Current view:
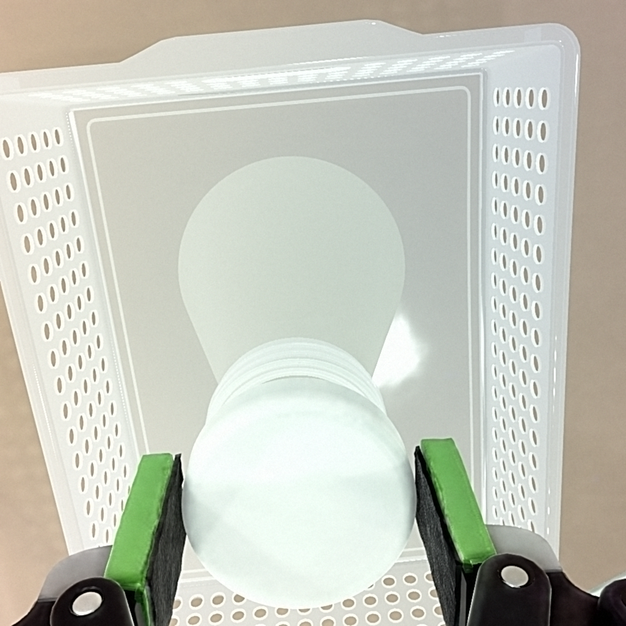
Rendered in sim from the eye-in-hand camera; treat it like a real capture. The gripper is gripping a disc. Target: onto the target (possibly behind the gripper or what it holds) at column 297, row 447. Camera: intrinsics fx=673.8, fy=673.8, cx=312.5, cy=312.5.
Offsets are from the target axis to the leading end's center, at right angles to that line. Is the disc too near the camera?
No
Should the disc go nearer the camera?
Yes
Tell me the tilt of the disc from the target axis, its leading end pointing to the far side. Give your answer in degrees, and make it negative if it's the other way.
+4
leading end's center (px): (299, 479)
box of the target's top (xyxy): [203, 360, 390, 526]
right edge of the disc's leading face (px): (408, 475)
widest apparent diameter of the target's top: 189 px
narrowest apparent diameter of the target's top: 165 px
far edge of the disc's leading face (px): (301, 574)
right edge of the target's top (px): (392, 443)
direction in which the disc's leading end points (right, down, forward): [-0.04, -0.26, 0.96]
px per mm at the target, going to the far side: 3.6
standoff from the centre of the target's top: 3.7 mm
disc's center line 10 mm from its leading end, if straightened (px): (299, 504)
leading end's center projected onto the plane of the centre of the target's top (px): (298, 471)
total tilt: 4°
